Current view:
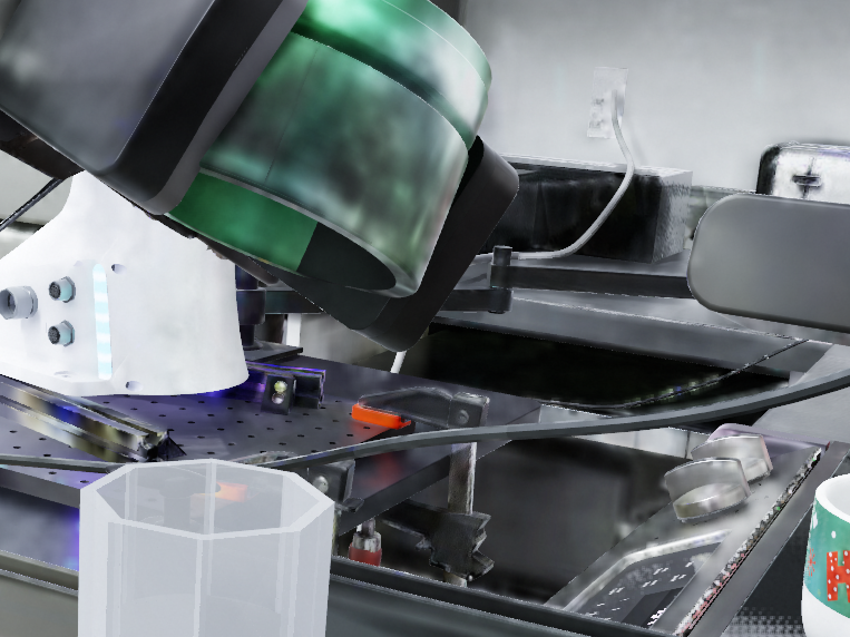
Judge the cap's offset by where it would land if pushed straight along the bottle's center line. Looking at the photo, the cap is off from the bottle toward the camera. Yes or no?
Yes
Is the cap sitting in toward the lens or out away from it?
in
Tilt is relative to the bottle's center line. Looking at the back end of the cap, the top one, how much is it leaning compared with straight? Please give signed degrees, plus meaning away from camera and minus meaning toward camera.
+19°
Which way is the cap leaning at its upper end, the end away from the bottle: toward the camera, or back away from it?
Back away from it
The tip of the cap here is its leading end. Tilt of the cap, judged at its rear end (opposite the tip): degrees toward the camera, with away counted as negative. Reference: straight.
-19°
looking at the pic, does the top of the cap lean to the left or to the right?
right
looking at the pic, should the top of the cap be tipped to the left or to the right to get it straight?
left
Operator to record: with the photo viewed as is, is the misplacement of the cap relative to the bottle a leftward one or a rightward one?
Rightward
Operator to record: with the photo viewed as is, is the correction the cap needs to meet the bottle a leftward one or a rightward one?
Leftward
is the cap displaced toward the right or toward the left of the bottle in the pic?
toward the right
